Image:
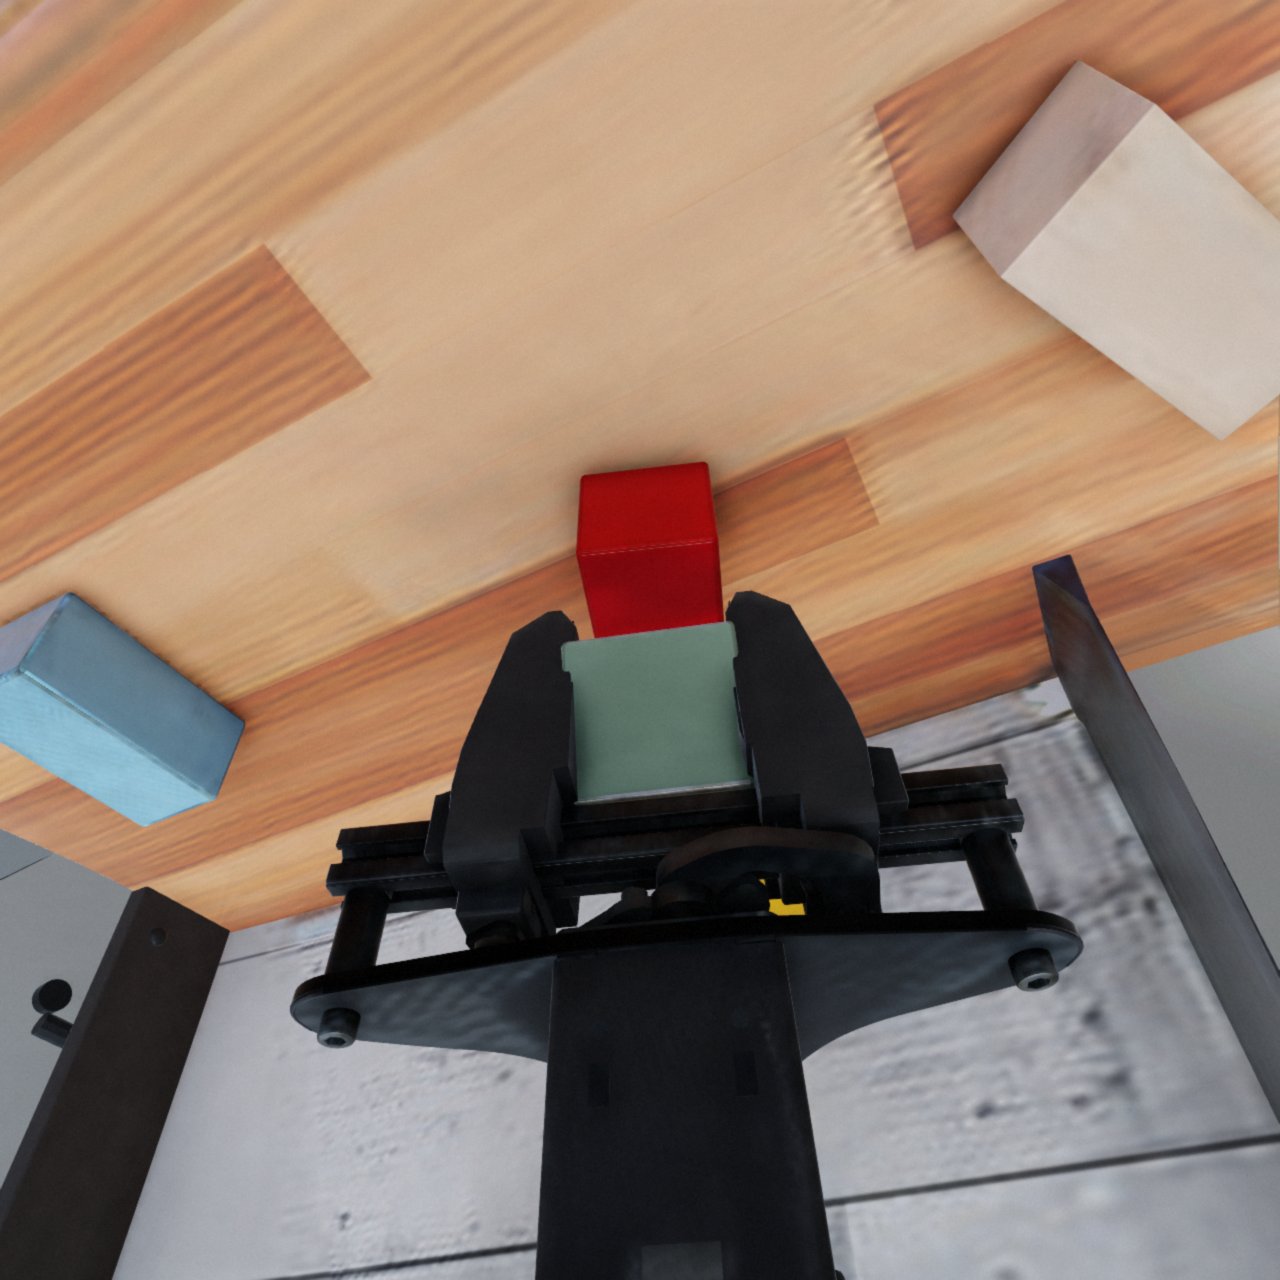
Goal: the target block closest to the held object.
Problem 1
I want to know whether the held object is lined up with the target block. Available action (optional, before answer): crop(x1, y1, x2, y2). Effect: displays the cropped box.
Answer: crop(360, 360, 950, 950)
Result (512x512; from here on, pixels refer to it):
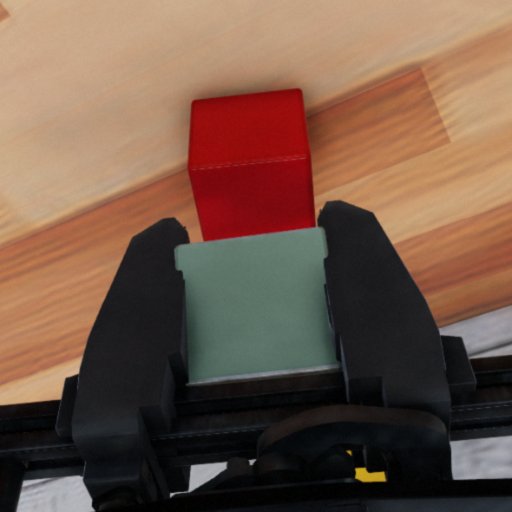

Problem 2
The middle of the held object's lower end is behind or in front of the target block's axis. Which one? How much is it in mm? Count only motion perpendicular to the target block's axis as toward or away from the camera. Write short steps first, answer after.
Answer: Leading end at (257, 266), target block at (255, 207)
Gap along the axis ≈ 32.6 mm
Pushed straight on, it lands at (252, 168)
Its miss has a component of 38.1 px toward the viewer
Scale that way ≈ 3.1 px/mm
Offset = 38.1 / 3.1 = 12.3 mm
Answer: 12.3 mm in front

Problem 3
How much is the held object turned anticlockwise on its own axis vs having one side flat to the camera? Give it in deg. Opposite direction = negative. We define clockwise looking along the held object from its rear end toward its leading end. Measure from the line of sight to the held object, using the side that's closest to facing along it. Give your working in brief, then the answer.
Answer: Across its leading end, its midline runs from (189, 275) to (326, 258)
Square to the camera, that would run from (188, 273) to (326, 260)
So it's rolled about 4° anticlockwise
Answer: 4

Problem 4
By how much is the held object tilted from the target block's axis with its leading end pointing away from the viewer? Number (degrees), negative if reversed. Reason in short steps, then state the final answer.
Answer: Leading end at (257, 266)
20 mm back along its center line: (265, 357)
If it were straight, that would be at (260, 342)
The difference has a component of 19.0 px away from the viewer
At about 3.16 px/mm, that's 19.0 / 3.16 = 6.0 mm
Its rear end leans asin(6.0 / 20) = 17° that way, so its leading end points toward the viewer
Answer: -17

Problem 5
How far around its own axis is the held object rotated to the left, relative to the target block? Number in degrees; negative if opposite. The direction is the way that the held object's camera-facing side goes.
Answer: 2

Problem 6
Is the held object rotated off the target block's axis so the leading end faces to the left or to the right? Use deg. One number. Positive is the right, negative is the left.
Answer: -2

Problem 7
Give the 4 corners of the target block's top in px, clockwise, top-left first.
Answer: (185, 168), (311, 154), (317, 242), (205, 253)

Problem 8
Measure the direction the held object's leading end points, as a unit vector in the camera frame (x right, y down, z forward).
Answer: [-0.07, -0.88, 0.47]

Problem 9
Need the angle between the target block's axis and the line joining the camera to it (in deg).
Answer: 42

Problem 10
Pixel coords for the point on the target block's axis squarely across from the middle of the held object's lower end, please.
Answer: (259, 305)
